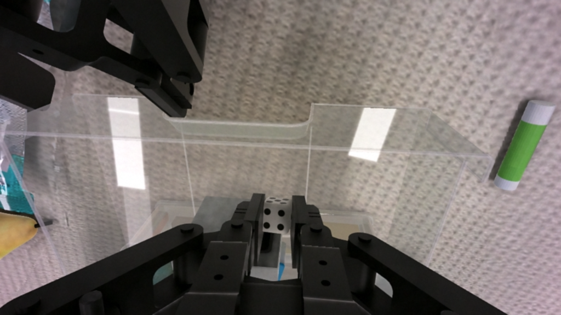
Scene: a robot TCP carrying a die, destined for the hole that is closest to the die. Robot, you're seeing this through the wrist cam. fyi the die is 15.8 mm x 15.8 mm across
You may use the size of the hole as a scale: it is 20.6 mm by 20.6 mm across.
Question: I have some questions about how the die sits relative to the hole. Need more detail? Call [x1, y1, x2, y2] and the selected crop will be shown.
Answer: [190, 150, 330, 290]
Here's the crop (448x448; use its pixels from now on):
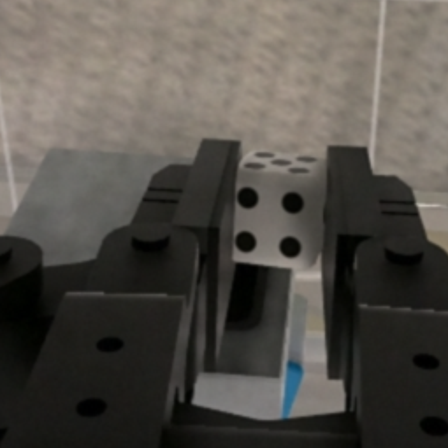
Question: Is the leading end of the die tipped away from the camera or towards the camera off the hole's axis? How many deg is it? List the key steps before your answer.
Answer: If it were straight, the die would be seen about 48° from end-on
It's seen about 69° from end-on
Its back end leans 69 - 48 = 21° away from the camera, so its leading end points towards the camera
Answer: towards, 21°
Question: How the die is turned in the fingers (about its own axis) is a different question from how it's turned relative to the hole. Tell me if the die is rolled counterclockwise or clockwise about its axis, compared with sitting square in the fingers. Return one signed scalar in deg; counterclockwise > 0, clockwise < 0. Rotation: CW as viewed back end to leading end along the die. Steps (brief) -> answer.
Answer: Across its leading end, its midline runs from (232, 247) to (321, 257)
Square in the fingers, that would run from (231, 249) to (321, 254)
So it's rolled about 10° clockwise
Answer: -10
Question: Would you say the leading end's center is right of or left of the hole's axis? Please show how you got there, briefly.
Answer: Leading end at (276, 252), hole at (197, 273)
Gap along the axis ≈ 5.7 mm
Pushed straight in, it lands at (275, 277)
Its miss has a component of 78.0 px right
Scale that way ≈ 5.76 px/mm
Offset = 78.0 / 5.76 = 13.5 mm
Answer: right
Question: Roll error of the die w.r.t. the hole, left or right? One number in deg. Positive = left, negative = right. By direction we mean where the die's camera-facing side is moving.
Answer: +7
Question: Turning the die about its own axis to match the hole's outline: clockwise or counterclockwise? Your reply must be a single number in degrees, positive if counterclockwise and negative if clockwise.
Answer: +7
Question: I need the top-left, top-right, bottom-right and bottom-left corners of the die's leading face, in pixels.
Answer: (243, 232), (328, 242), (313, 275), (220, 263)
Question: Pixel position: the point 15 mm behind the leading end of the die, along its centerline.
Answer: (280, 167)
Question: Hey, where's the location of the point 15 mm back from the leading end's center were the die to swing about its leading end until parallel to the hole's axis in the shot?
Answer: (278, 182)
